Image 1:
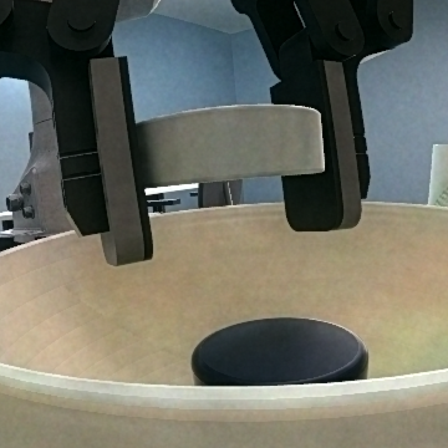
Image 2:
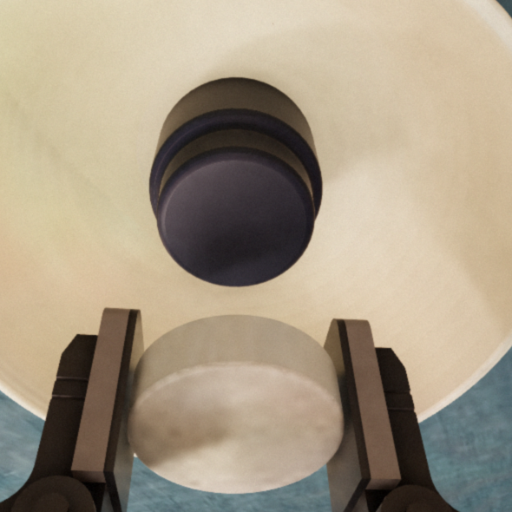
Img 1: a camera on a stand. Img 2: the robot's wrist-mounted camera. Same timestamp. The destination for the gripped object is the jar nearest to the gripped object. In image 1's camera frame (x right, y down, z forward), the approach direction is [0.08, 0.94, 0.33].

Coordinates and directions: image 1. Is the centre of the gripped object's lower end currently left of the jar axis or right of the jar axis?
Left

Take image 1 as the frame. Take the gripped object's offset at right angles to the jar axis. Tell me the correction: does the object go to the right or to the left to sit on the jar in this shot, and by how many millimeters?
To the right, 8 millimeters

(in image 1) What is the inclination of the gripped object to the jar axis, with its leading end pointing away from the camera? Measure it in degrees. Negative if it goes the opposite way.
0

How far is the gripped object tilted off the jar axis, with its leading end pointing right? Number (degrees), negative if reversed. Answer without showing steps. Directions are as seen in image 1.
+1

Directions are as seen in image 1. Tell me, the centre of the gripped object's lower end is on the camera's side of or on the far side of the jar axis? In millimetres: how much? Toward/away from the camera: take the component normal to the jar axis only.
14 mm to the far side

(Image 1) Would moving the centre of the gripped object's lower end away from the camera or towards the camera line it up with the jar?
Towards

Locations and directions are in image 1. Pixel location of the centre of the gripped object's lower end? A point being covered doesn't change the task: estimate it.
(227, 178)

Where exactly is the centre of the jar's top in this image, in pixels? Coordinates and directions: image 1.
(279, 344)

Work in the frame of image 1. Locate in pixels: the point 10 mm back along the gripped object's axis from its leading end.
(222, 131)

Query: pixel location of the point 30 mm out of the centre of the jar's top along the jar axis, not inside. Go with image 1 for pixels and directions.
(271, 185)

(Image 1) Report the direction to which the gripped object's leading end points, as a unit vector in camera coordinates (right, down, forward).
[0.09, 0.94, 0.32]

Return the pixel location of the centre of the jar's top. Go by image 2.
(235, 227)

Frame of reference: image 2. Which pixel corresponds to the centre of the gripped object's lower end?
(235, 387)

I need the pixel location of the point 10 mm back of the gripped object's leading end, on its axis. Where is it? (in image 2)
(235, 428)

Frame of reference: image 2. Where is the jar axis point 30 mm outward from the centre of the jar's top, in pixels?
(235, 320)

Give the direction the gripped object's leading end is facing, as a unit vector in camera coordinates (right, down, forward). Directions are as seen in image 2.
[-0.02, -0.73, 0.68]

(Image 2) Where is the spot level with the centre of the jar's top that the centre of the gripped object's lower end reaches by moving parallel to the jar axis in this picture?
(235, 288)

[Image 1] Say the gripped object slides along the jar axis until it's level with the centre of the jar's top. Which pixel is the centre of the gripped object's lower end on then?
(238, 321)
